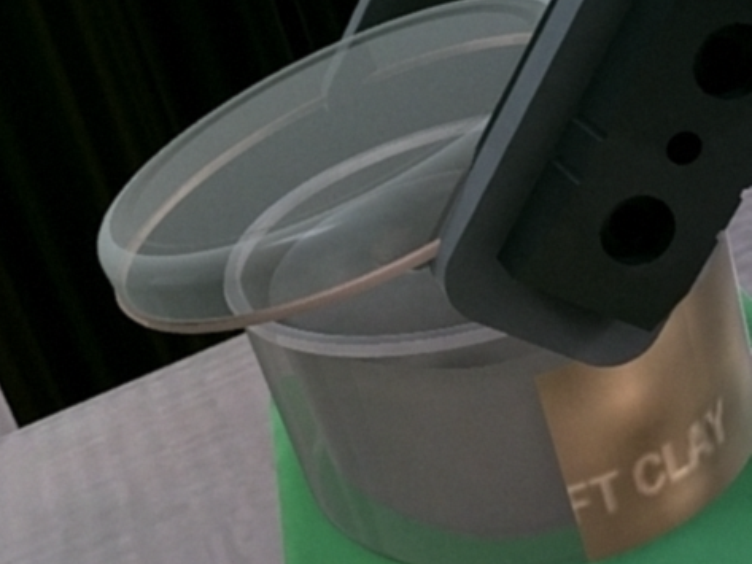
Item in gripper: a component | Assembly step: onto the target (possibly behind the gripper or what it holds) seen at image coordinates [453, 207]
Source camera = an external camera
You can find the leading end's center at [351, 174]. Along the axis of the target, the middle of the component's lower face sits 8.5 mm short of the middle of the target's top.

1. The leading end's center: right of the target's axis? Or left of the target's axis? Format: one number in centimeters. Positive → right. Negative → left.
-1.03
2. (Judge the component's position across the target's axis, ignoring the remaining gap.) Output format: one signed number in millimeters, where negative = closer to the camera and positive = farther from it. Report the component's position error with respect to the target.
-1.3
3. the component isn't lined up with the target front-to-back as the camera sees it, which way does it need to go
back, away from the camera
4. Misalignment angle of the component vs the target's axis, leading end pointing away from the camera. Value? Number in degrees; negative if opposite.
-1
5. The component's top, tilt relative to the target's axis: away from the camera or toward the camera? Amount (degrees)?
away, 1°
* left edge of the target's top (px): [219, 277]
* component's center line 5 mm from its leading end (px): [332, 139]
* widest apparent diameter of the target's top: 512 px
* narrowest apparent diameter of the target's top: 210 px
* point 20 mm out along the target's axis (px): [406, 56]
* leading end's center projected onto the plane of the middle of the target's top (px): [371, 236]
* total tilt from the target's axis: 8°
